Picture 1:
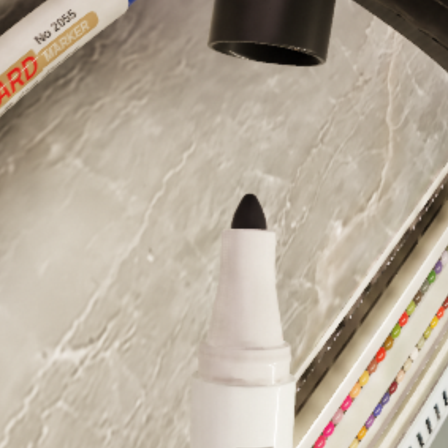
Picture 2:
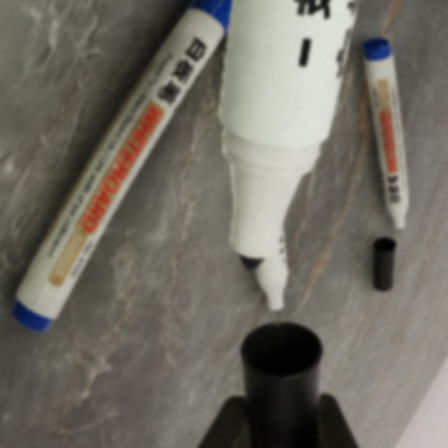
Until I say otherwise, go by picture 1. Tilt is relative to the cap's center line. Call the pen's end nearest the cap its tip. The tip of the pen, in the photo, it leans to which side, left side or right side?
left
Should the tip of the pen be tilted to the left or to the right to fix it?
The tip should be tilted to the right.
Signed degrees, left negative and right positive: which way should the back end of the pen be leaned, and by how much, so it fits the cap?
-6°
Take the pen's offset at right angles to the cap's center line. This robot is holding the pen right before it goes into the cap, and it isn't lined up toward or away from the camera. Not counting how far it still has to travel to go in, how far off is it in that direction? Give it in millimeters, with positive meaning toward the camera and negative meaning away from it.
-4.6 mm
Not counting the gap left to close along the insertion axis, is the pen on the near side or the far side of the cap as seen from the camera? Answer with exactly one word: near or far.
far
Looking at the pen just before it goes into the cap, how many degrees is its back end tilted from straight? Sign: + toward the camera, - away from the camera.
+10°
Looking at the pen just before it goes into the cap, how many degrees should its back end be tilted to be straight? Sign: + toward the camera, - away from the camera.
-10°
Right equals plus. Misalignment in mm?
0.6 mm
